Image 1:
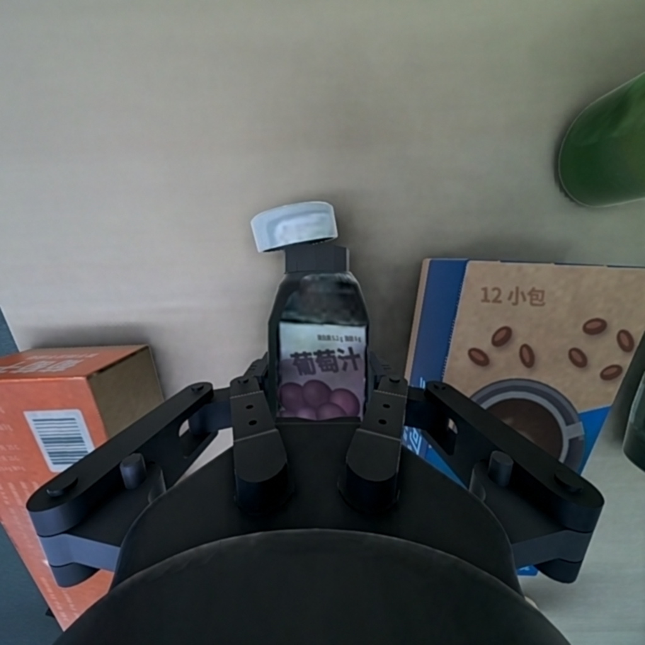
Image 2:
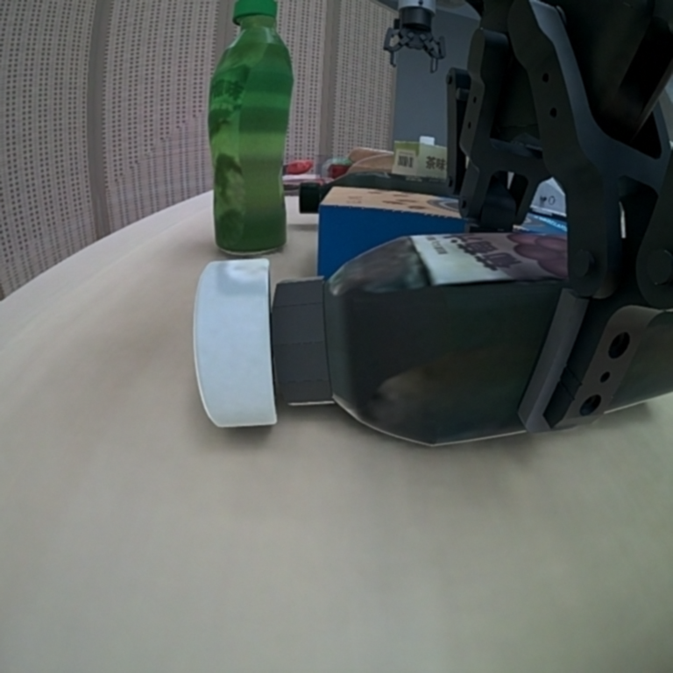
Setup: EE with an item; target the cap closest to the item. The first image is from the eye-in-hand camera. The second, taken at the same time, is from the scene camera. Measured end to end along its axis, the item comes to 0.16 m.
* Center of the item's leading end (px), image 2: [287, 342]
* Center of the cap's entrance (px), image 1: [298, 244]
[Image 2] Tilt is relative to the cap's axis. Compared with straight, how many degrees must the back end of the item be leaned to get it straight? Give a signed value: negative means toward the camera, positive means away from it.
+13°
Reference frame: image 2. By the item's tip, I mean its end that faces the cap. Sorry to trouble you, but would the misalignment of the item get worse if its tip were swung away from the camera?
Yes
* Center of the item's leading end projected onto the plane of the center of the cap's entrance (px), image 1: [314, 242]
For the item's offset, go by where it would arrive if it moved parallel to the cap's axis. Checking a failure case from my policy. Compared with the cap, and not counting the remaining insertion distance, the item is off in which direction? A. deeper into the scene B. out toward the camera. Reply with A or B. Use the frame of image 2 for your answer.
A
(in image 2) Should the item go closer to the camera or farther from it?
Closer
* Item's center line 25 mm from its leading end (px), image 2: [372, 335]
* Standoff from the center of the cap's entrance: 4.5 mm
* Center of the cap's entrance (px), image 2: [271, 341]
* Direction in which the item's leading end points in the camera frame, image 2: [-0.99, 0.08, 0.05]
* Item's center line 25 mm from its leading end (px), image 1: [316, 295]
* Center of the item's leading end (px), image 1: [316, 250]
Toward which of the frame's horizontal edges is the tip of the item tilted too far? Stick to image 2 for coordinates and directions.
Toward the bottom edge
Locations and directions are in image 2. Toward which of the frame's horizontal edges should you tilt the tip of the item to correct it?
Toward the top edge
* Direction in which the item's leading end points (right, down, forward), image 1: [-0.01, -0.99, -0.12]
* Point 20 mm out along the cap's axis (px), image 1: [305, 281]
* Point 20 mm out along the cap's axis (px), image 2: [346, 337]
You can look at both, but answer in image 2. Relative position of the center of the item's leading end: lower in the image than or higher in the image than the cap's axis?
Lower
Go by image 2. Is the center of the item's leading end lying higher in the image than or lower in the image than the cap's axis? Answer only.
Lower
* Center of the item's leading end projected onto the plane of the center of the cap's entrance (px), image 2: [272, 343]
